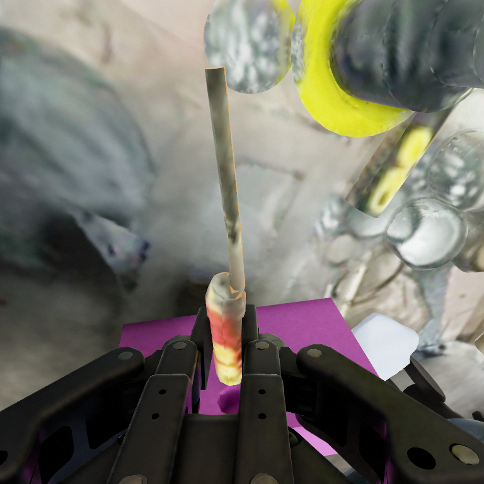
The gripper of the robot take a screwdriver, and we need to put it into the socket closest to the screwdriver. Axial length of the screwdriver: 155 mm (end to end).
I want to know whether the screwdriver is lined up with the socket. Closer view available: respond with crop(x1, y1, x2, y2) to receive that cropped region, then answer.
crop(140, 280, 330, 470)
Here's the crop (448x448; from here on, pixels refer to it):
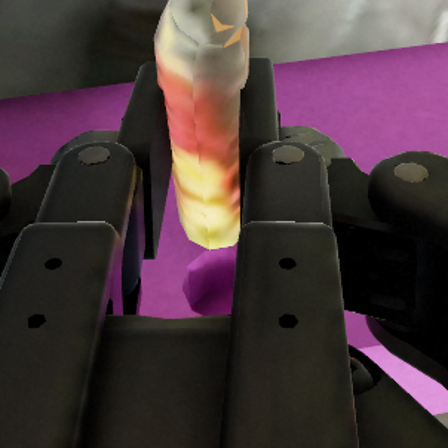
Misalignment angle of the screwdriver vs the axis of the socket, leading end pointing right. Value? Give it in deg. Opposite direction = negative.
1
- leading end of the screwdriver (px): (216, 214)
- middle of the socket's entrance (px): (220, 282)
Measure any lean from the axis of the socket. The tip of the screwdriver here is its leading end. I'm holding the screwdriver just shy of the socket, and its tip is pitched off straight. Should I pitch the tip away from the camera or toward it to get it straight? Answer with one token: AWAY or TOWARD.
TOWARD
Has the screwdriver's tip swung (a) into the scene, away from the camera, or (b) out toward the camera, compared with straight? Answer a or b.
a
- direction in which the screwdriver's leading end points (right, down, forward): [0.04, 0.78, 0.62]
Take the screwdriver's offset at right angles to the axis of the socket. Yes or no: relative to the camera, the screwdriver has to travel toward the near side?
Yes
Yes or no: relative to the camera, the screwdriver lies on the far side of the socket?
Yes
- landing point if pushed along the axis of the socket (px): (220, 275)
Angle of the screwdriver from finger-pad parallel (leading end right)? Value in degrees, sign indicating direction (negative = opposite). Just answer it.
1
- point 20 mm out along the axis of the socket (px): (216, 232)
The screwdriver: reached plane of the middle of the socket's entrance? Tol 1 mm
no
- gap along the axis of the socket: 23.8 mm
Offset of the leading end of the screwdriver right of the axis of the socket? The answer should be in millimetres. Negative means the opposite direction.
0.2
